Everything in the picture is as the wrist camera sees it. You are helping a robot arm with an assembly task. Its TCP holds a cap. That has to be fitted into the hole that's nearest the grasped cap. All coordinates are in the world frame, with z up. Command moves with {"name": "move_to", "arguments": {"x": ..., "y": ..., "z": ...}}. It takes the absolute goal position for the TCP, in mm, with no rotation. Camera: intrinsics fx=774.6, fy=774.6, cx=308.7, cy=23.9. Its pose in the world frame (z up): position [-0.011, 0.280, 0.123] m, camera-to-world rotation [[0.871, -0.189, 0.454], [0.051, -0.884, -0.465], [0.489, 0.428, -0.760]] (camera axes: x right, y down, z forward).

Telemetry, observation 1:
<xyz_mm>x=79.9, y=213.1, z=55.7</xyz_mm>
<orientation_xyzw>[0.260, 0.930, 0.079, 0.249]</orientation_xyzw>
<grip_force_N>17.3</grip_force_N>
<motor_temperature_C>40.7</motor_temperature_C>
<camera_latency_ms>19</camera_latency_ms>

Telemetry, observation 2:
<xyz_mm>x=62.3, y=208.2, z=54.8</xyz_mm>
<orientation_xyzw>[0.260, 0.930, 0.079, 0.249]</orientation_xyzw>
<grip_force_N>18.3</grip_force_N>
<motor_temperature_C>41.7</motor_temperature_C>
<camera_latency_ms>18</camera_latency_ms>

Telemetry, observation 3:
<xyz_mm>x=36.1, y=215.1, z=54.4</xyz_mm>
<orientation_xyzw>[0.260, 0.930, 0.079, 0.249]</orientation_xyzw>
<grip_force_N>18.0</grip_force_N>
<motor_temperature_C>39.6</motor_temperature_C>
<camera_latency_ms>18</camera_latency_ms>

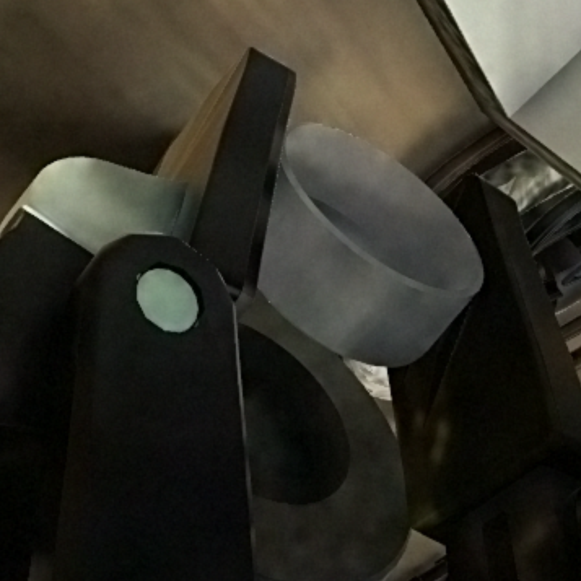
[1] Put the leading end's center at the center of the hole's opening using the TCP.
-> {"name": "move_to", "arguments": {"x": 25.9, "y": 199.5, "z": 54.6}}
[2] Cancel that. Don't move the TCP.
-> {"name": "move_to", "arguments": {"x": 36.1, "y": 215.1, "z": 54.4}}
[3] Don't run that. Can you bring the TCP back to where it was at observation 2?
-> {"name": "move_to", "arguments": {"x": 62.3, "y": 208.2, "z": 54.8}}
